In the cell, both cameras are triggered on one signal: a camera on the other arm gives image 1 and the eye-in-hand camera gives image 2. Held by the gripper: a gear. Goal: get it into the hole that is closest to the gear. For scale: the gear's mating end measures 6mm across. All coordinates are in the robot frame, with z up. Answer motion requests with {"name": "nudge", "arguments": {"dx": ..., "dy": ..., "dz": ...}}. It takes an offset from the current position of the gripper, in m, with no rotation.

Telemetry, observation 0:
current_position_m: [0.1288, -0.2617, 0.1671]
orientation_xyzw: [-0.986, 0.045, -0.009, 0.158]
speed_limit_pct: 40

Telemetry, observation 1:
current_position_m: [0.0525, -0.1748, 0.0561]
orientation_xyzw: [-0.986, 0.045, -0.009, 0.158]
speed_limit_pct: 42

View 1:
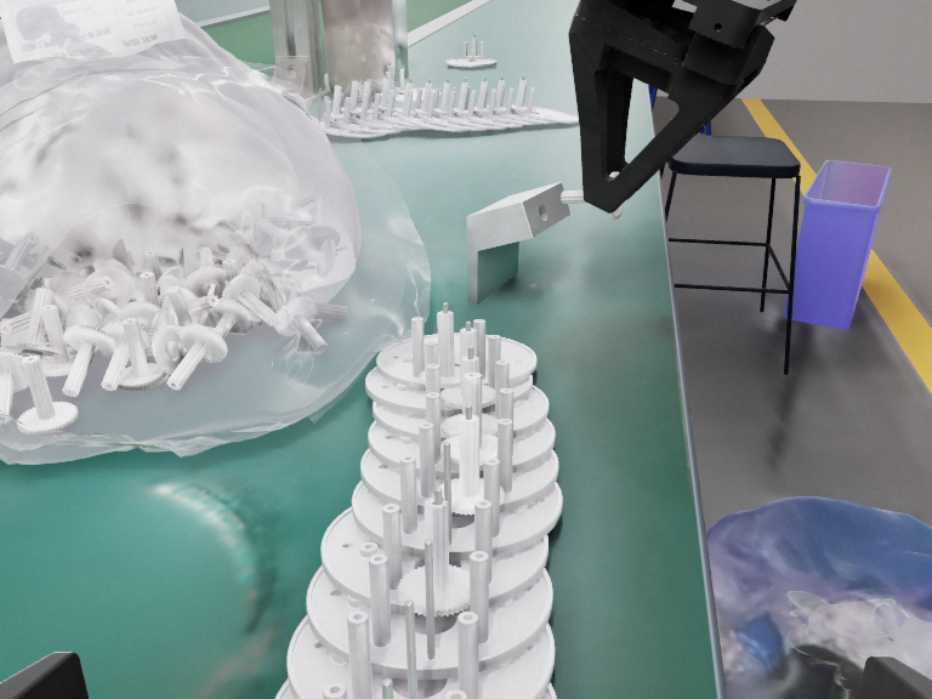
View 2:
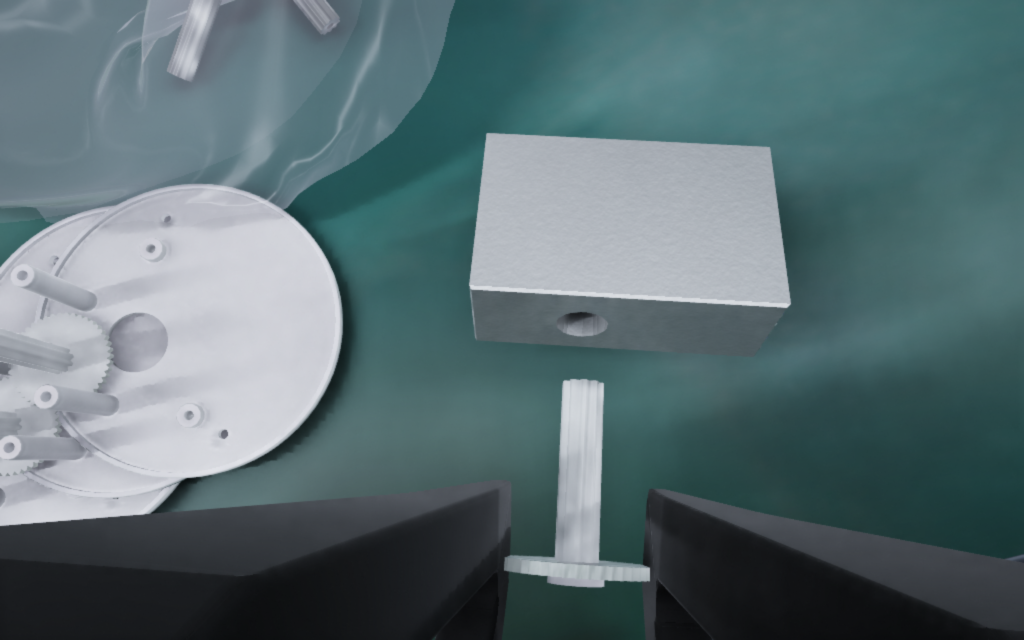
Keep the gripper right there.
{"name": "nudge", "arguments": {"dx": 0.0000, "dy": 0.0000, "dz": 0.0000}}
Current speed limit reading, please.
42%
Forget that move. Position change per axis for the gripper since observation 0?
[-0.0763, 0.0869, -0.1110]
